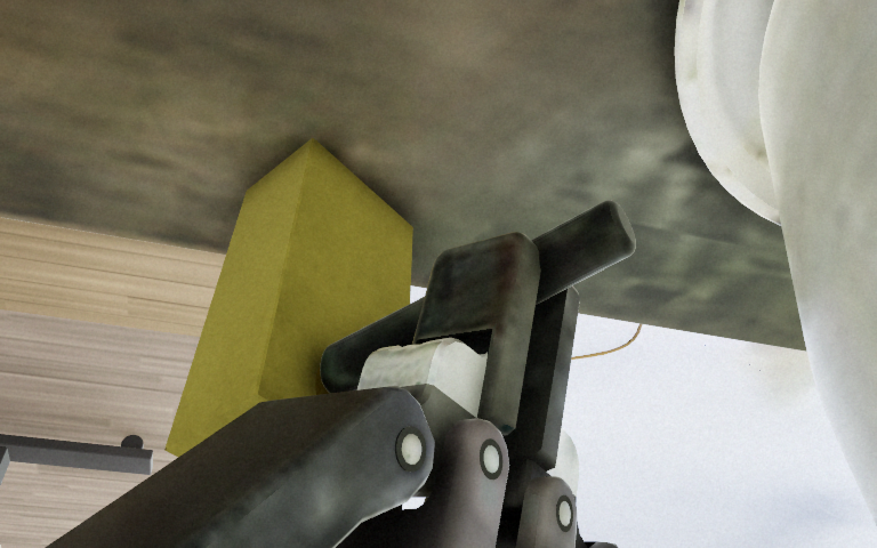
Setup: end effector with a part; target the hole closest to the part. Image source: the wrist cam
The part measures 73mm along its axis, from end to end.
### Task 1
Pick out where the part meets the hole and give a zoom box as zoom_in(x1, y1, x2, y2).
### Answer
zoom_in(280, 260, 470, 450)
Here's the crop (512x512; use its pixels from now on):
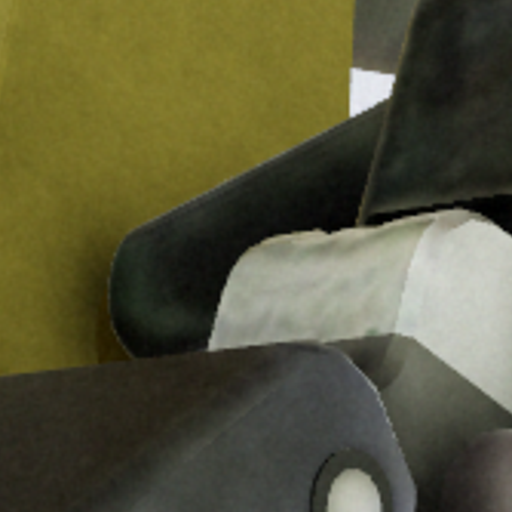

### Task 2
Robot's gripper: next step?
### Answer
Tilt the part's tail end 2.9° toward the top of the picture, pivoting on its leading end. Move the part 4 mm toward the bottom of the picture. Then slide it straight in.
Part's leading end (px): [139, 306]
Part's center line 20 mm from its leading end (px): [326, 211]
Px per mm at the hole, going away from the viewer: 7.4
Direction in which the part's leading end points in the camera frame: [-0.79, 0.43, 0.43]
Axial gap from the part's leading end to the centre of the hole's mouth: 1 mm
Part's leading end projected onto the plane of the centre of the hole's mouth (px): [130, 312]
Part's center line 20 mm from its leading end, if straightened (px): [319, 200]
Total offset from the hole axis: 4 mm
